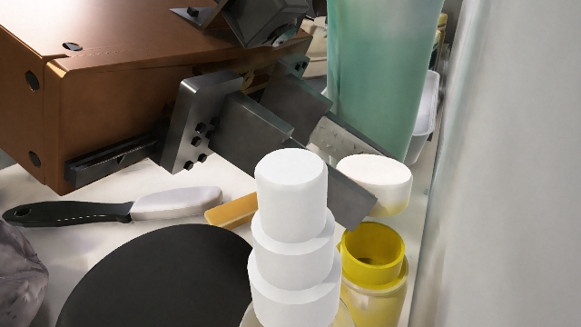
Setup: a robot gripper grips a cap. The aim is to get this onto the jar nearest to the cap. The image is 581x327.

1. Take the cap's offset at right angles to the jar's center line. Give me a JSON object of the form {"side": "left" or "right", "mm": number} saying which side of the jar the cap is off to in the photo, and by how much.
{"side": "left", "mm": 3.9}

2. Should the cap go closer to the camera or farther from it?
Closer

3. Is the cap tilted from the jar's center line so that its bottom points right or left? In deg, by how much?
left, 1.3 degrees

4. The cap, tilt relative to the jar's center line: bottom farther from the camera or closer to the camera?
closer

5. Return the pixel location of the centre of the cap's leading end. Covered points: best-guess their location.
(369, 197)

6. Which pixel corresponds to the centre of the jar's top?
(372, 243)

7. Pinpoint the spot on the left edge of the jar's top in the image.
(341, 237)

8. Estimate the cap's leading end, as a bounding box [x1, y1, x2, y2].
[332, 180, 407, 218]

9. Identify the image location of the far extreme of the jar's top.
(375, 221)

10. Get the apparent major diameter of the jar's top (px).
65 px

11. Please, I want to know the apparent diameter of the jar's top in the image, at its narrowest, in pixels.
46 px

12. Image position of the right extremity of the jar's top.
(405, 249)

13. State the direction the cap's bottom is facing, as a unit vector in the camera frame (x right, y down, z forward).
[-0.04, 0.91, 0.42]

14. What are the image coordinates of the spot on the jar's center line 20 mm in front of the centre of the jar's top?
(378, 206)

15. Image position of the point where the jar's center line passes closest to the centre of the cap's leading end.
(376, 219)

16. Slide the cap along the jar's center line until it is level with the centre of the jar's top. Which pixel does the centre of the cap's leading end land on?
(366, 220)

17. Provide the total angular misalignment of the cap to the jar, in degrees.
10.0 degrees
